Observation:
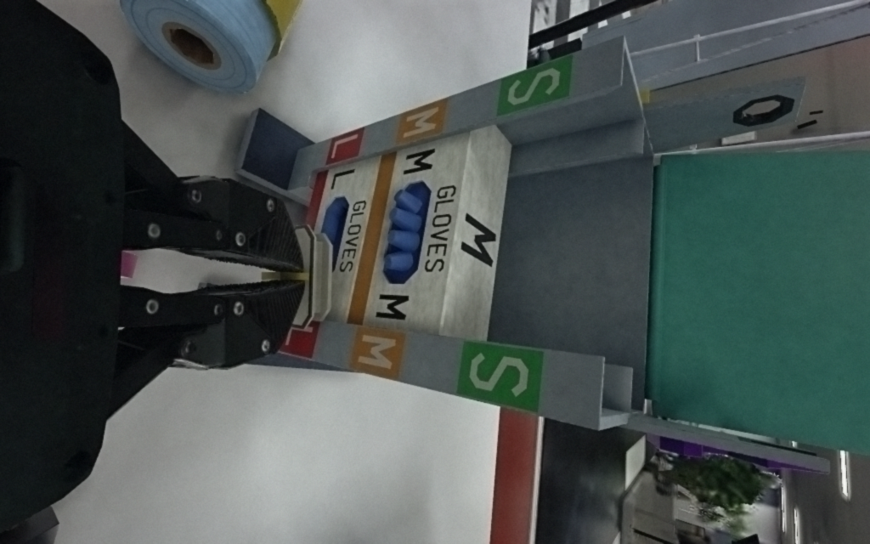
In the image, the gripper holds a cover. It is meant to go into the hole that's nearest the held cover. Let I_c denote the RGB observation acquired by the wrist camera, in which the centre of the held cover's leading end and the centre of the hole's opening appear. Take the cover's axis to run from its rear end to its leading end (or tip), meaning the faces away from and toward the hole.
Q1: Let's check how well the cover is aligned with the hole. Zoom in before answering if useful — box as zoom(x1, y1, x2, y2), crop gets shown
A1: zoom(100, 80, 470, 450)
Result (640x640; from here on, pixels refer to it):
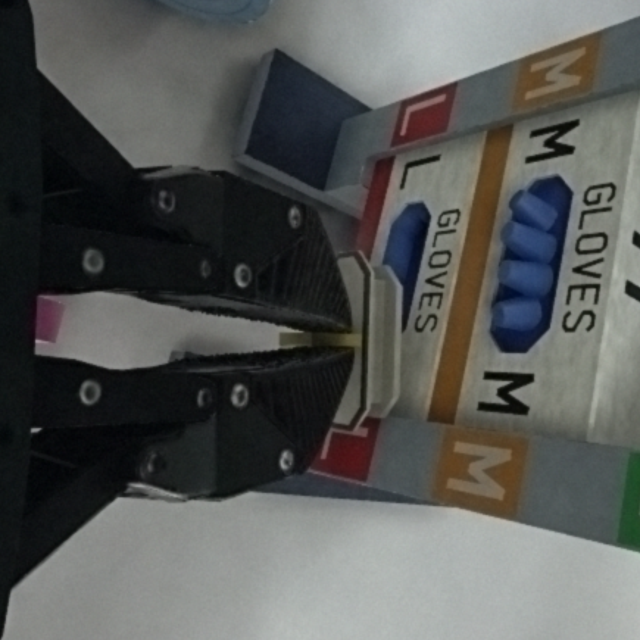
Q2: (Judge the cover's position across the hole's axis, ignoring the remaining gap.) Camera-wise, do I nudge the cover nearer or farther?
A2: farther
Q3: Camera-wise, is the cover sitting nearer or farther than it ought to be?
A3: nearer
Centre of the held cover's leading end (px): (379, 341)
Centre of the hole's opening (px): (396, 273)
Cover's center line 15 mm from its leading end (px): (337, 340)
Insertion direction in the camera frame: [0.58, 0.26, 0.77]
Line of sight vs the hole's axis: 57°
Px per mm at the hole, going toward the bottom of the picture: 2.7
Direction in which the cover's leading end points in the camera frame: [0.63, 0.04, 0.77]
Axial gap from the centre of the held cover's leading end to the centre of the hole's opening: 11.1 mm
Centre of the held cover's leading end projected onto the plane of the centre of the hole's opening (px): (405, 349)
